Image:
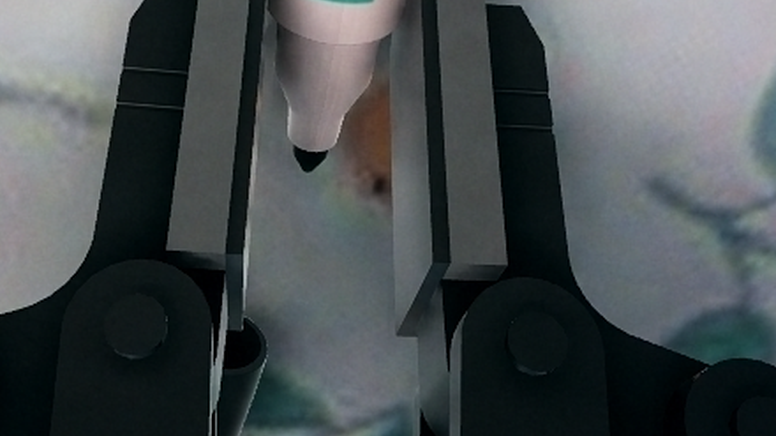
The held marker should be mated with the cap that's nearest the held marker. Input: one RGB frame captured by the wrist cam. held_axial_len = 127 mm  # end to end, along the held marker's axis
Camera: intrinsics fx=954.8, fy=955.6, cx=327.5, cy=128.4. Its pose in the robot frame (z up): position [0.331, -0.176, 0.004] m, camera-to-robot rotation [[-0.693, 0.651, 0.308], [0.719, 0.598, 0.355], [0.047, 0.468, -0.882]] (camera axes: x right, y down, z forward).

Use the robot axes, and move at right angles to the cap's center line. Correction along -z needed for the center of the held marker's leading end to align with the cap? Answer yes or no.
yes

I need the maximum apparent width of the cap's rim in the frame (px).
85

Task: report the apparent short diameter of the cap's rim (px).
56

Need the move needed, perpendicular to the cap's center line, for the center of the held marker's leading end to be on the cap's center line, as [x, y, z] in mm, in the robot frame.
[2.0, -3.7, -2.9]

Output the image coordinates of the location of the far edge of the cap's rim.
(228, 312)

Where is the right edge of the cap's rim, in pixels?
(260, 351)

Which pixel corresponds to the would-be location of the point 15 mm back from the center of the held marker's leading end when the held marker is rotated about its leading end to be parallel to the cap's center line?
(339, 68)

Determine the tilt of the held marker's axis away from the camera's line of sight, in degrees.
46

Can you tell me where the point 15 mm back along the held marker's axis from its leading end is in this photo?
(321, 80)

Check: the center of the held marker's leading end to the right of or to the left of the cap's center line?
right

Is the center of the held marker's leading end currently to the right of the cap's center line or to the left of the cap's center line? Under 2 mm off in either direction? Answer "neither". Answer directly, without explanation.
right

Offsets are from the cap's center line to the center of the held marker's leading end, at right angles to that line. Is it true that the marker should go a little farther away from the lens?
Yes

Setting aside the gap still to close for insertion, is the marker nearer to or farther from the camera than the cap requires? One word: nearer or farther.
nearer

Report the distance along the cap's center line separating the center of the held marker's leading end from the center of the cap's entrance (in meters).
0.0335

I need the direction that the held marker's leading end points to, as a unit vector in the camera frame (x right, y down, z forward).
[-0.13, 0.74, 0.66]

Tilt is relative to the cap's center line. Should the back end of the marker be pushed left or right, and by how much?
Right, 7°

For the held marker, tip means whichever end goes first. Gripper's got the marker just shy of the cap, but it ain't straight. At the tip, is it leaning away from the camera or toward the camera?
Away

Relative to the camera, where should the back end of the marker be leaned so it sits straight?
Away from the camera

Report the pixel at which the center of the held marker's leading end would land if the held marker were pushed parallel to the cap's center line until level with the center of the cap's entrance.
(246, 357)

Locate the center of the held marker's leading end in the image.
(307, 168)

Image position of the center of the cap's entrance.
(219, 338)

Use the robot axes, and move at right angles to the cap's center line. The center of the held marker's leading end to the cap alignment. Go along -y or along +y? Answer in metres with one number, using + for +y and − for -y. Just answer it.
-0.0037
